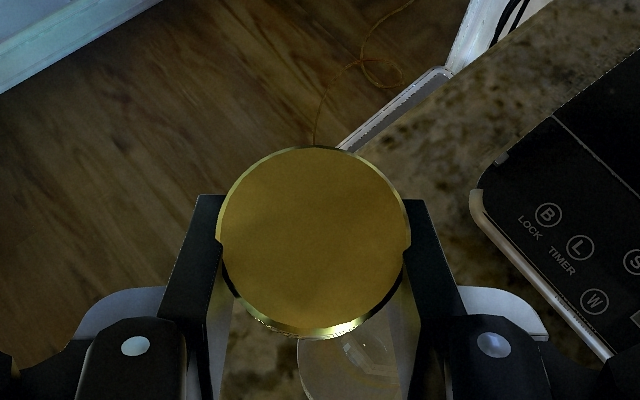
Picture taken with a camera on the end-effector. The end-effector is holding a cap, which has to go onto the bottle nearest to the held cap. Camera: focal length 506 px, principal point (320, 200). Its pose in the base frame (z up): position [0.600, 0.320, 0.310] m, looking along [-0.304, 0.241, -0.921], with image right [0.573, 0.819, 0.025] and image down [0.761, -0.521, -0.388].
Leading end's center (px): (312, 255)
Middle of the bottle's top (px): (397, 318)
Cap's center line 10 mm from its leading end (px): (312, 244)
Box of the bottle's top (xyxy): [336, 259, 458, 383]
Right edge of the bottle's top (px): (458, 318)
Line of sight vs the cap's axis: 12 degrees
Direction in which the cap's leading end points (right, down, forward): [-0.03, 0.31, 0.95]

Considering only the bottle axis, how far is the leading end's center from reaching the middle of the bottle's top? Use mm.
Unclear when looking along the axis: probably 21 to 36 mm. A look from the side would help.
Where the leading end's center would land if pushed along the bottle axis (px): (310, 290)

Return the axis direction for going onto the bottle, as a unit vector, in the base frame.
[0.00, 0.00, -1.00]

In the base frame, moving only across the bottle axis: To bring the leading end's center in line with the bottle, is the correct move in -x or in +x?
+x

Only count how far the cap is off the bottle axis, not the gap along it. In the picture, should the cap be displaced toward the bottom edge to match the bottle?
Yes

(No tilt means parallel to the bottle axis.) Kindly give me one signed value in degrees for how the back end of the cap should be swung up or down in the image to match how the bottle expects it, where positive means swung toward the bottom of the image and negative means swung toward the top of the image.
-5°

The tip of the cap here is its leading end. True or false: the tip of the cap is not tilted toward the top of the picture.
False

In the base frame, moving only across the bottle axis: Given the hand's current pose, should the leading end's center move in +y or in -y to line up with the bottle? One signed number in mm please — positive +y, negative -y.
14.4

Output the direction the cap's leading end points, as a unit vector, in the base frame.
[-0.07, 0.04, -1.00]

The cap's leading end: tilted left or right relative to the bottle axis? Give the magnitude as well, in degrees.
0 degrees
